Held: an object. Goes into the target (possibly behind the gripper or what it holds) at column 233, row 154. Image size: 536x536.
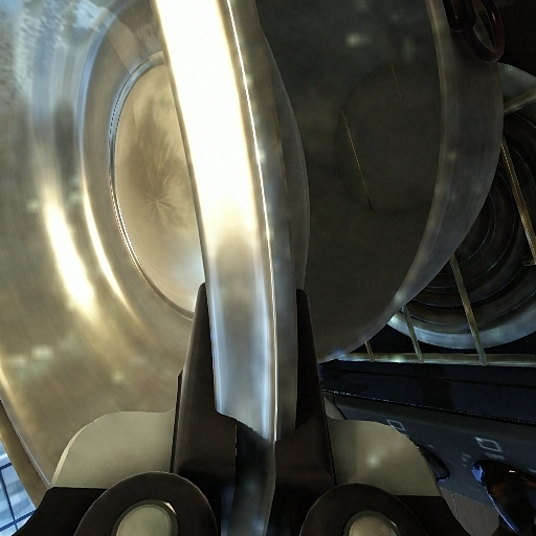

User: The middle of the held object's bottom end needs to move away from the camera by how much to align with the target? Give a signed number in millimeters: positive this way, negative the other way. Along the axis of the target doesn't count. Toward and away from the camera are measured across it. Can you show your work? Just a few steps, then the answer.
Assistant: Leading end at [178, 197], target at [233, 154]
Gap along the axis ≈ 25.1 mm
Pushed straight in, it lands at [227, 191]
Its miss has a component of 10.9 px further from the camera
Scale that way ≈ 1.21 px/mm
Offset = 10.9 / 1.21 = 9.0 mm
So: -9.0
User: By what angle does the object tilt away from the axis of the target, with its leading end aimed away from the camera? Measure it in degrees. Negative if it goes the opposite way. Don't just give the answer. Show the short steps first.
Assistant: Leading end at [178, 197]
50 mm back along its center line: [57, 214]
If it were straight, that would be at [51, 213]
The difference has a component of 4.4 px nearer to the camera
At about 0.6 px/mm, that's 4.4 / 0.6 = 7.3 mm
Its rear end leans asin(7.3 / 50) = 8° that way, so its leading end points further from the camera
So: 8
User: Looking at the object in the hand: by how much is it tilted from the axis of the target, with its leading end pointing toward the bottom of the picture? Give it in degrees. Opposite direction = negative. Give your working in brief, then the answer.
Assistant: Leading end at [178, 197]
50 mm back along its center line: [57, 214]
If it were straight, that would be at [51, 213]
The difference has a component of 0.1 px toward the top of the picture
At about 2.91 px/mm, that's 0.1 / 2.91 = 0.0 mm
Its rear end leans asin(0.0 / 50) = 0° that way
So: 0
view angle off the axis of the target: 56°
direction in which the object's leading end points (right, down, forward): [0.67, -0.24, 0.70]
